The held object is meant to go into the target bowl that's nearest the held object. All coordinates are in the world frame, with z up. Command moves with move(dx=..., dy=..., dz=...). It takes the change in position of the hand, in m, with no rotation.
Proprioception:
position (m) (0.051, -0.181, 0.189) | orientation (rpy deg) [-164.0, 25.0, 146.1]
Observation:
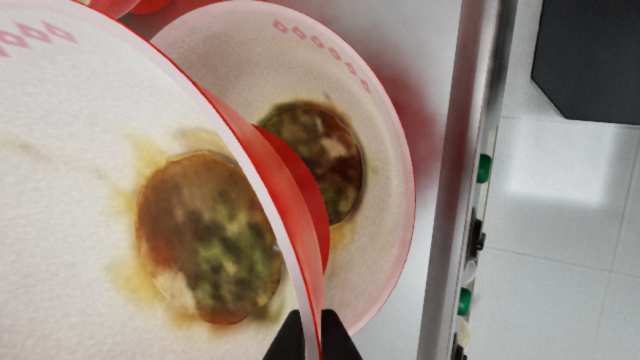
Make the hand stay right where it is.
move(dx=0.000, dy=0.000, dz=0.000)
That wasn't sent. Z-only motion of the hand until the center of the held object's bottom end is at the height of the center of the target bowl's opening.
move(dx=0.000, dy=0.000, dz=-0.006)
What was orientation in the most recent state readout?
[-164.0, 25.0, 146.1]
